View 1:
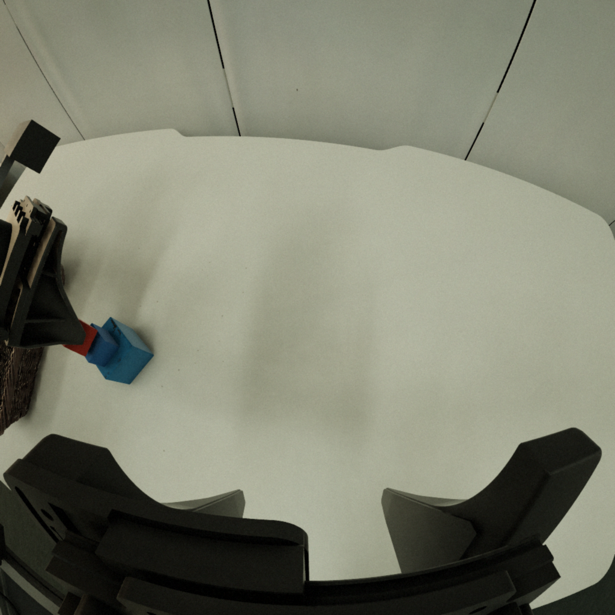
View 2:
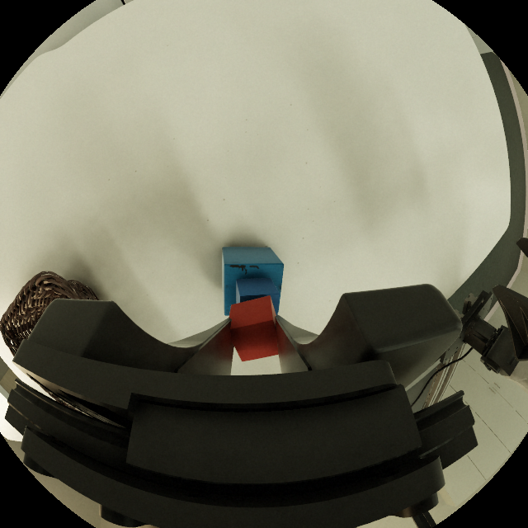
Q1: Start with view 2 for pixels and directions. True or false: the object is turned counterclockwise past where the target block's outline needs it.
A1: True
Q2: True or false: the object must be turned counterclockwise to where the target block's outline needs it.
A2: False
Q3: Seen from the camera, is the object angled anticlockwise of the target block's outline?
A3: Yes
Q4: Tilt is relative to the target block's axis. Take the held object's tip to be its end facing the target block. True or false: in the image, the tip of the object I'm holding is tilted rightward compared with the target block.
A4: True
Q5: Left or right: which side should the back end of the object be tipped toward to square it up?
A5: Right
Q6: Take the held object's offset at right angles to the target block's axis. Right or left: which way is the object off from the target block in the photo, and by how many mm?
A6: Left, 3 mm
